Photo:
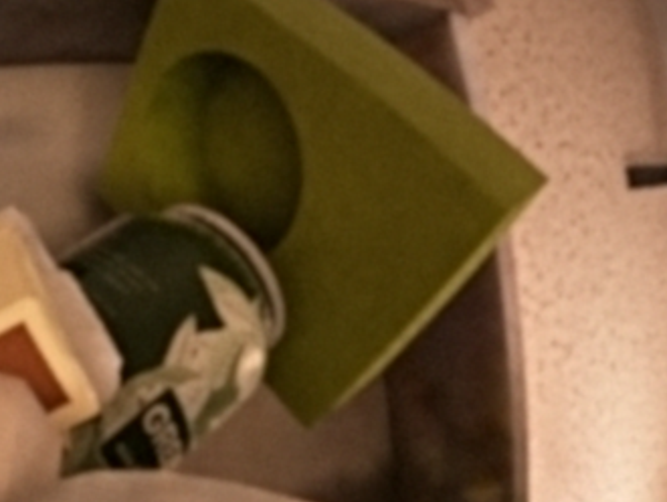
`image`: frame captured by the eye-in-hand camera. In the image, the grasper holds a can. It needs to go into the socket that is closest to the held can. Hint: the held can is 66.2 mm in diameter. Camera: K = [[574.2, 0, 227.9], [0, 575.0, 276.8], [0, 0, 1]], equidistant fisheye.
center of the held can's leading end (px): x=216, y=280
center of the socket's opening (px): x=213, y=160
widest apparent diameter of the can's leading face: 170 px
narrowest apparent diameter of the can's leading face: 93 px
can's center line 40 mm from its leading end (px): x=124, y=353
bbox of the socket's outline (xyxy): [143, 50, 302, 266]
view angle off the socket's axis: 46°
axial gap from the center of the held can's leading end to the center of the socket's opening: 8.1 mm
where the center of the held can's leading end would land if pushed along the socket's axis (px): x=233, y=272
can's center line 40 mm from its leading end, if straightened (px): x=116, y=324
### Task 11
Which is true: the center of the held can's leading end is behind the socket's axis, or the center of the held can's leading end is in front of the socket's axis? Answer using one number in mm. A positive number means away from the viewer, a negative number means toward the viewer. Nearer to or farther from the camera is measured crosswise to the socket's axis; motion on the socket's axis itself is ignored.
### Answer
7.8
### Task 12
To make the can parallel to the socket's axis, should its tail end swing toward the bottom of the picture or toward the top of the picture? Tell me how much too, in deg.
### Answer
up, 13°
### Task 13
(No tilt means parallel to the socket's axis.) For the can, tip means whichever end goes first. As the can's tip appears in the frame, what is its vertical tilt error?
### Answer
Tip tilted up
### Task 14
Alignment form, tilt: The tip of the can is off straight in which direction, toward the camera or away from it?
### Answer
The tip is off straight by 6° toward the camera.
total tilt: 14°
